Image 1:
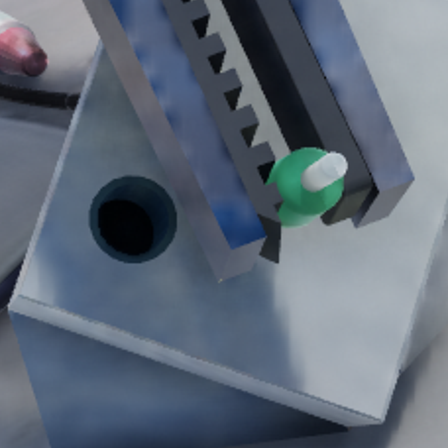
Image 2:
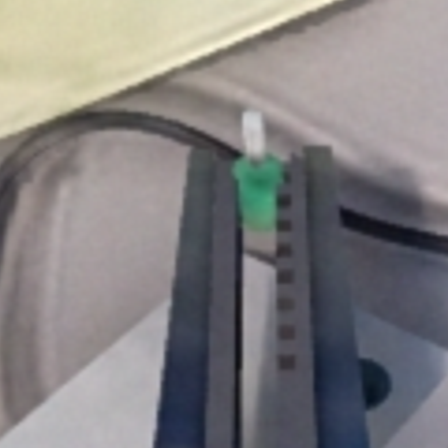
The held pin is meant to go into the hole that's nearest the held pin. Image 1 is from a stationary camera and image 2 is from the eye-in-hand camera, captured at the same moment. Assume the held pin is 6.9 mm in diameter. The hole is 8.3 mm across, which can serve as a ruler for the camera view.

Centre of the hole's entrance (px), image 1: (133, 219)
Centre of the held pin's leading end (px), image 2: (263, 219)
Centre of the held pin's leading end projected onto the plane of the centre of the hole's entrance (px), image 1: (230, 235)
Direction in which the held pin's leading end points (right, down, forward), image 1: [-0.03, 0.10, 0.99]
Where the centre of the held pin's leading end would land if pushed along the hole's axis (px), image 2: (282, 359)
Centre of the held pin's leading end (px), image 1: (288, 195)
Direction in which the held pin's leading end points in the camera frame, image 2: [0.10, 0.84, 0.53]
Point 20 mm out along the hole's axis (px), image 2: (344, 276)
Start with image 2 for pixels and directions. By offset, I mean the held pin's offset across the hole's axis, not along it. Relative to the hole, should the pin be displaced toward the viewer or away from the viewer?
Toward the viewer
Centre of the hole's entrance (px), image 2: (354, 384)
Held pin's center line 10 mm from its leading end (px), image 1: (314, 177)
